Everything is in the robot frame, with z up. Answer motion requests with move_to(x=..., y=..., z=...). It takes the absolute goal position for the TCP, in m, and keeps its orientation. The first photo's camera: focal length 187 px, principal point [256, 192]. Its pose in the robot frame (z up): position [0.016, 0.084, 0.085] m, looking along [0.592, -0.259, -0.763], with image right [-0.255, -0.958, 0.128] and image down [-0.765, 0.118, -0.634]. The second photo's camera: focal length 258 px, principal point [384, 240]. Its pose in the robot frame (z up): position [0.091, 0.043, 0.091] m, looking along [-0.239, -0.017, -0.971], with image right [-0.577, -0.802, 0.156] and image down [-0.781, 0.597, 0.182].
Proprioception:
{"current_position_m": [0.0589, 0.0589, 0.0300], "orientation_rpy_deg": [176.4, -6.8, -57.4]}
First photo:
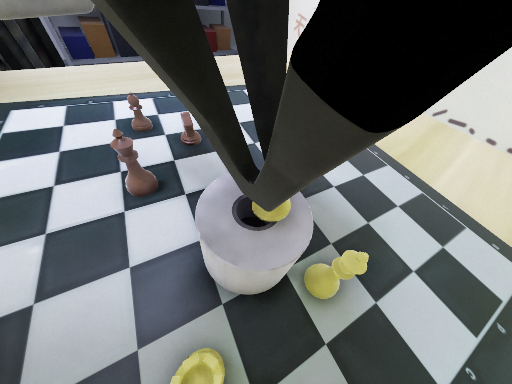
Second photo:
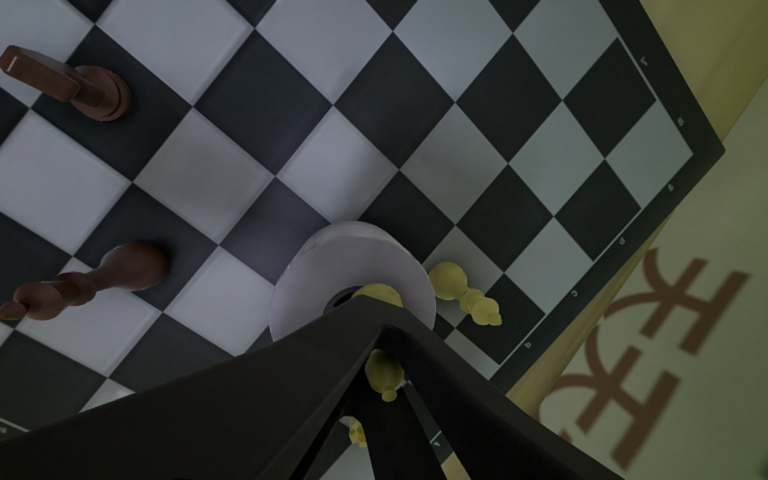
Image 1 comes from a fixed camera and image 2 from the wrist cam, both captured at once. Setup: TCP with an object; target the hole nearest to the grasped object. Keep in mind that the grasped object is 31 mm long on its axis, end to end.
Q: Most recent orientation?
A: [176.4, -6.8, -57.4]
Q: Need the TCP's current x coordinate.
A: 0.0589
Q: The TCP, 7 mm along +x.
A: move_to(x=0.0659, y=0.0589, z=0.0300)
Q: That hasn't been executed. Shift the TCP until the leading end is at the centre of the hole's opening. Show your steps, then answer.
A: Now at [0.0589, 0.0589, 0.0300]
Move by [0.0001, 0.0066, -0.0015]
x: 0.0589 + 0.0001 = 0.0590
y: 0.0589 + 0.0066 = 0.0655
z: 0.0300 - 0.0015 = 0.0285
Final answer: move_to(x=0.0590, y=0.0655, z=0.0285)
